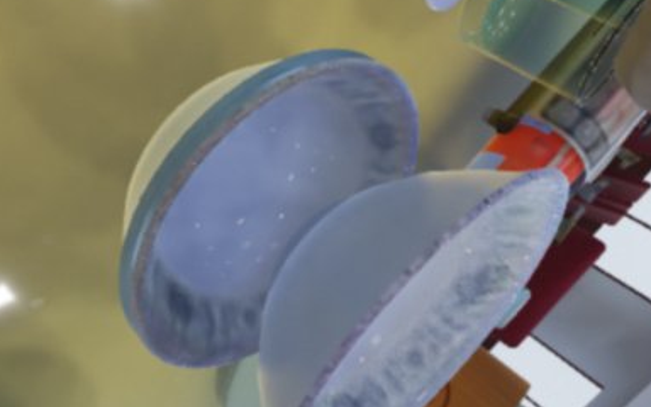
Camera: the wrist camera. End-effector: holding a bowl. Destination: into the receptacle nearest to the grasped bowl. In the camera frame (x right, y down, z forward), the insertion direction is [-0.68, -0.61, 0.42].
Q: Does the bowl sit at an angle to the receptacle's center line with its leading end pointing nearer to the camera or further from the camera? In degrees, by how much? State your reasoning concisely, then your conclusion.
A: If it were straight, the bowl would be seen about 65° from end-on
It's seen about 59° from end-on
Its back end leans 65 - 59 = 6° nearer to the camera, so its leading end points further from the camera
Answer: further, 6°

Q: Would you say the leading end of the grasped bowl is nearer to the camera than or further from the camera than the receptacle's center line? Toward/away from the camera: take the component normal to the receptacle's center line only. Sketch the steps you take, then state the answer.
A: Leading end at (327,260), receptacle at (303,241)
Gap along the axis ≈ 5.9 mm
Pushed straight in, it lands at (315,250)
Its miss has a component of 15.1 px further from the camera
Scale that way ≈ 1.35 px/mm
Offset = 15.1 / 1.35 = 11.2 mm
Answer: further
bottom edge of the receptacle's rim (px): (197,366)
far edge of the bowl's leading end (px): (351,281)
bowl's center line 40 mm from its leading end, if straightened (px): (416,337)
